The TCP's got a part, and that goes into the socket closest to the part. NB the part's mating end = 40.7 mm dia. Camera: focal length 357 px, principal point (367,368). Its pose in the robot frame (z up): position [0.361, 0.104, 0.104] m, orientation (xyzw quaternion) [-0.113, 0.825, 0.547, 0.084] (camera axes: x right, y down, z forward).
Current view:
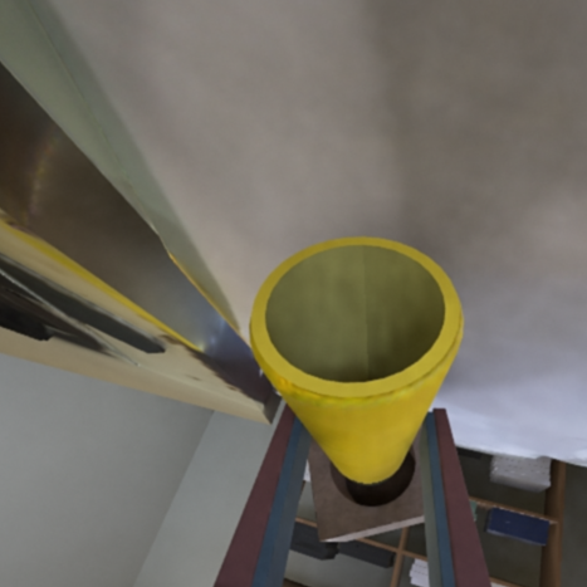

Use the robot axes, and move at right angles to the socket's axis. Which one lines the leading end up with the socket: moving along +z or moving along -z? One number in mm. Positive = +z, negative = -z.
2.0
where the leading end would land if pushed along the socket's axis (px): (370,455)
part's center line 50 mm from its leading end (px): (365,412)
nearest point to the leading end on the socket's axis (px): (370,458)
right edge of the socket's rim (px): (415,459)
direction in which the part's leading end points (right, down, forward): [0.04, 0.52, 0.85]

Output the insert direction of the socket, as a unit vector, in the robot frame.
[-0.25, 0.97, 0.00]

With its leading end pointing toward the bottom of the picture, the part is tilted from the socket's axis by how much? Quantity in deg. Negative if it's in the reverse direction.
5.7

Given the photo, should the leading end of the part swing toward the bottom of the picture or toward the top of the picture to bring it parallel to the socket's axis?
up
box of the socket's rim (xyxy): [329, 419, 415, 506]
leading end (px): (369,453)
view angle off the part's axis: 18.3°

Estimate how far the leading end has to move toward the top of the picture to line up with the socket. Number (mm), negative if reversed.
-2.3
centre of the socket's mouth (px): (372,460)

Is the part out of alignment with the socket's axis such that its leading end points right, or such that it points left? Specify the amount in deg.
left, 6.4°
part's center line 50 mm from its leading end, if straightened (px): (350,425)

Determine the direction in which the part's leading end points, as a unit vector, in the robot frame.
[-0.17, 0.98, 0.13]

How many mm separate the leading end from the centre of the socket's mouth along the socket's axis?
Can't tell exactly from nearly end-on: probably 0 to 9 mm. A look from the side would help.
